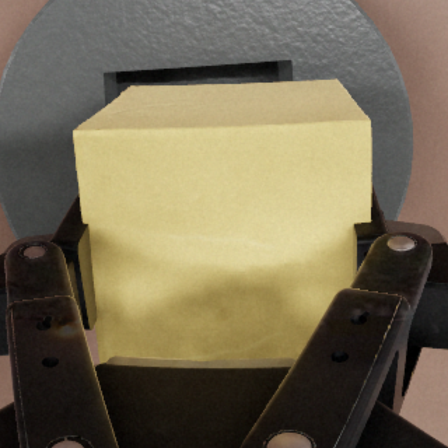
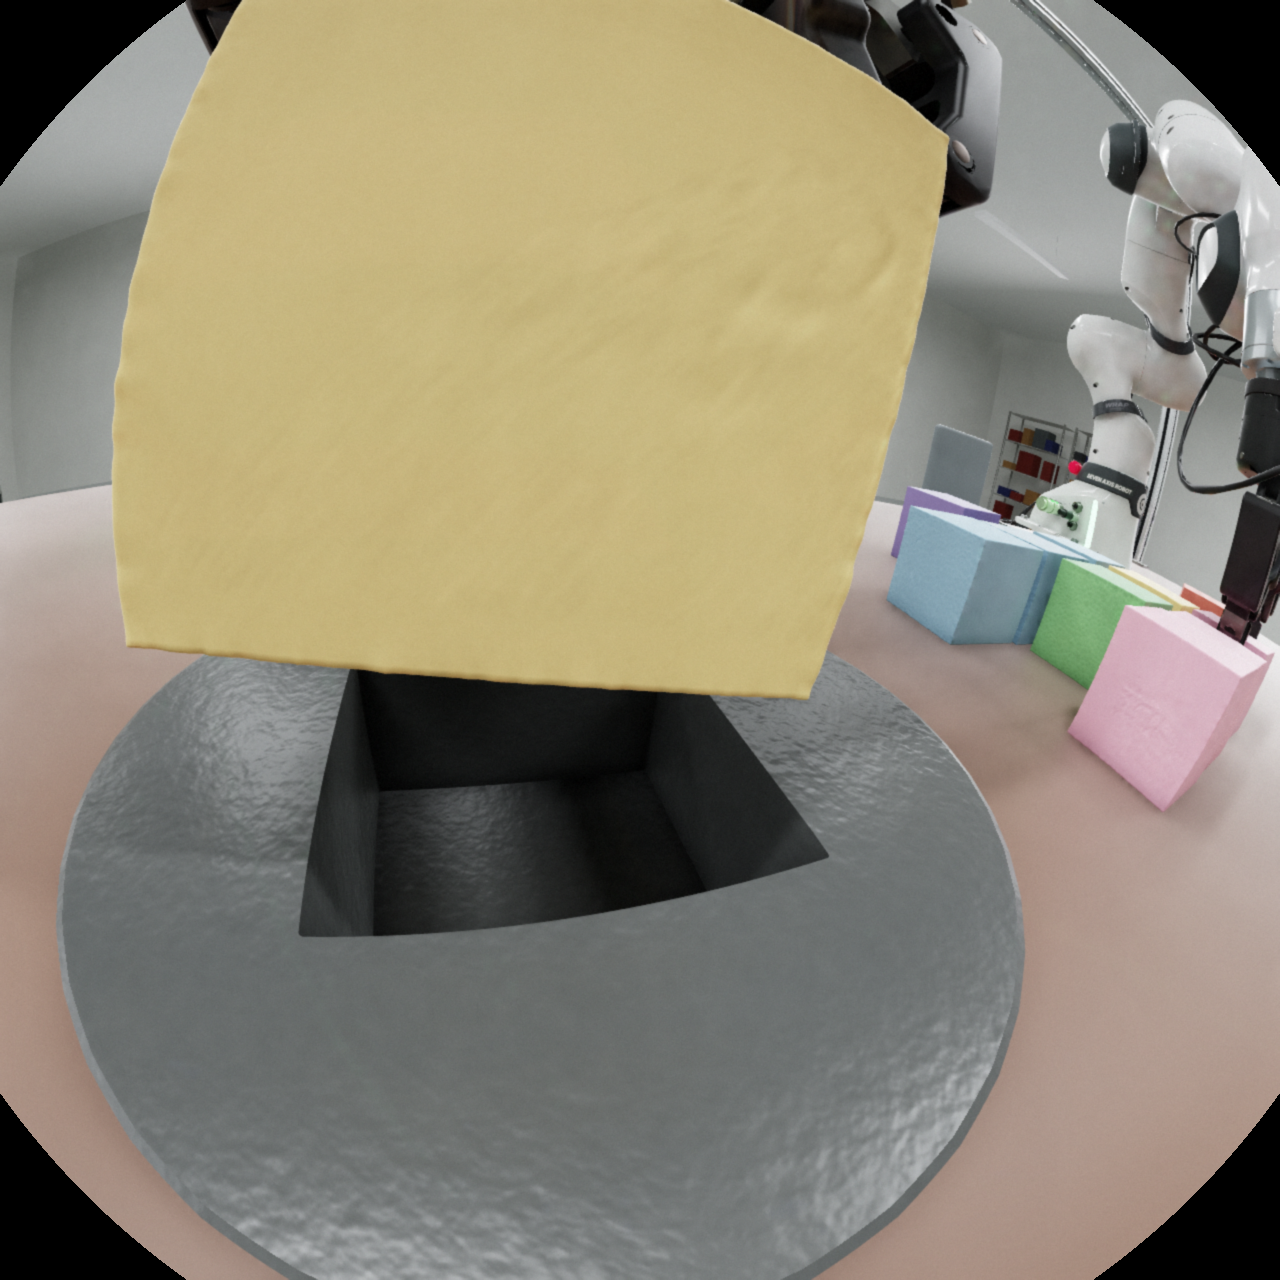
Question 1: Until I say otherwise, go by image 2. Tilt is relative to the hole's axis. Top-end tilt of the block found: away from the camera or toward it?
The top end is tilted 3.4° away from the camera.

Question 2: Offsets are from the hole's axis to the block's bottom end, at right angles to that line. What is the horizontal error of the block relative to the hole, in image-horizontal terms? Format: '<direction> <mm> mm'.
left 9 mm

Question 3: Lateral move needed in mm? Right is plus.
9 mm

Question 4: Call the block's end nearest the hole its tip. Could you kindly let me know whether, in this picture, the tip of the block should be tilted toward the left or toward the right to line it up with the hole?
The tip should be tilted toward the right.

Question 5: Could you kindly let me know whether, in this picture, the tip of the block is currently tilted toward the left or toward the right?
The tip is tilted toward the left.
